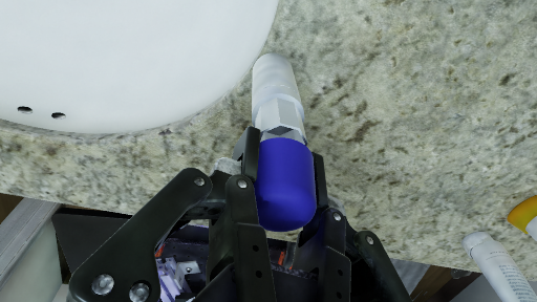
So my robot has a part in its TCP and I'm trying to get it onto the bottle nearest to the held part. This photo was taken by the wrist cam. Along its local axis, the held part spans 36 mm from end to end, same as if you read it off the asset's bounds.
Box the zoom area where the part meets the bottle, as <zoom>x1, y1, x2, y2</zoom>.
<zoom>200, 110, 340, 250</zoom>
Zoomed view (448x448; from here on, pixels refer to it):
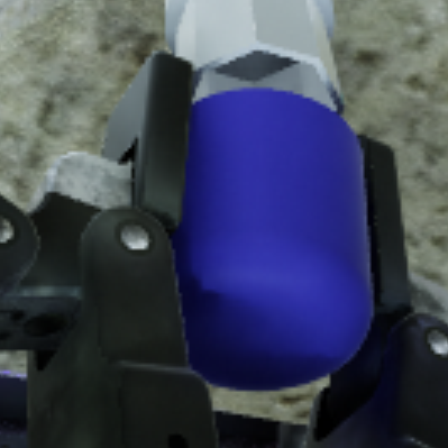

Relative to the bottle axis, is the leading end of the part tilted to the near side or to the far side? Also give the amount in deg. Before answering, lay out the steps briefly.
Leading end at x=256, y=164
30 mm back along its center line: x=254, y=312
If it were straight, that would be at x=268, y=289
The difference has a component of 24.3 px to the far side
At about 4.8 px/mm, that's 24.3 / 4.8 = 5.1 mm
Its tail end leans asin(5.1 / 30) = 10° that way, so its leading end points to the near side
Answer: 10° to the near side

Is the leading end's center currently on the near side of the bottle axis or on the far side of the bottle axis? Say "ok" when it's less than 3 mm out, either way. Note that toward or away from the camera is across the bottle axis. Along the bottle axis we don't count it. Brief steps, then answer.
Leading end at x=256, y=164, bottle at x=261, y=114
Gap along the axis ≈ 12.6 mm
Pushed straight on, it lands at x=252, y=123
Its miss has a component of 7.7 px to the far side
Scale that way ≈ 4.52 px/mm
Offset = 7.7 / 4.52 = 1.7 mm
Answer: ok

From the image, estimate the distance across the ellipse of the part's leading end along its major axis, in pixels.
210

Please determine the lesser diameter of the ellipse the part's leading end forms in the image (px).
142

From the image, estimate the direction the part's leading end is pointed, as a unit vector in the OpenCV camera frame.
[0.04, -0.71, 0.70]

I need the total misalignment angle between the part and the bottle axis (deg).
11
